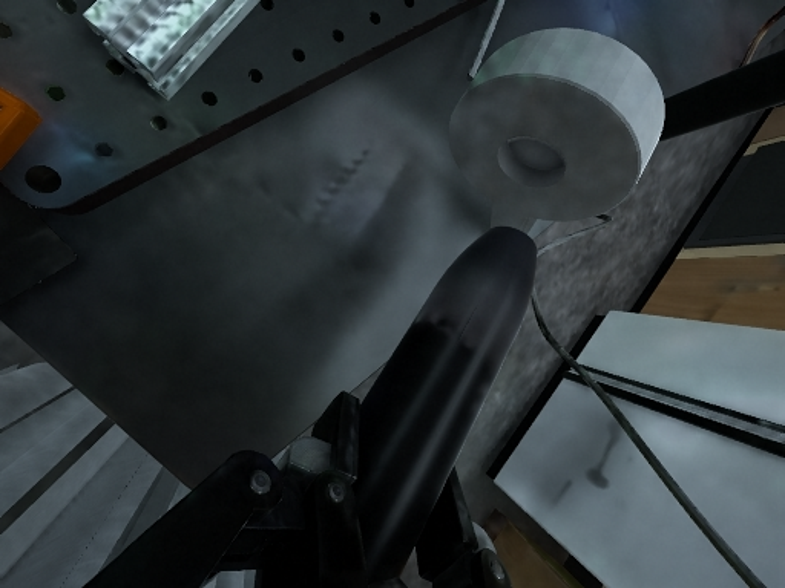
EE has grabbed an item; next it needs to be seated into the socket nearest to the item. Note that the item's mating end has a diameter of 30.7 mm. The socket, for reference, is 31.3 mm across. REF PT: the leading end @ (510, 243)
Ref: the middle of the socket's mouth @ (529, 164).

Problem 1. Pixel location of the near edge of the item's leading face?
(521, 227)
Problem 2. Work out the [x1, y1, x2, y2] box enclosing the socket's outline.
[497, 136, 565, 187]
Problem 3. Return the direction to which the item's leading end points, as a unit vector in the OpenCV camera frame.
[0.53, -0.78, 0.33]
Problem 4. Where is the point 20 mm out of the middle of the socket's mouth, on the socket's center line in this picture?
(509, 198)
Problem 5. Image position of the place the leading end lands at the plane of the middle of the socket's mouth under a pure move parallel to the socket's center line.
(543, 185)
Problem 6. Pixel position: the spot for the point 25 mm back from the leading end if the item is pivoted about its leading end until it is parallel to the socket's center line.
(485, 287)
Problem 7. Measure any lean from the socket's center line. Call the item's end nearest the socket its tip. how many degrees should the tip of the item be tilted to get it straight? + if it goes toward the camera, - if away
+10°
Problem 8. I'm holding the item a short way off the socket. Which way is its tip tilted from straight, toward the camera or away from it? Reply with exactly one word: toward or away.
away
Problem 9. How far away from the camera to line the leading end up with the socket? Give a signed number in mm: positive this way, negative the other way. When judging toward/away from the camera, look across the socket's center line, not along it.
-10.2
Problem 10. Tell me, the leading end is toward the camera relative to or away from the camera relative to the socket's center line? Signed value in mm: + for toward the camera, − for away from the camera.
-10.2
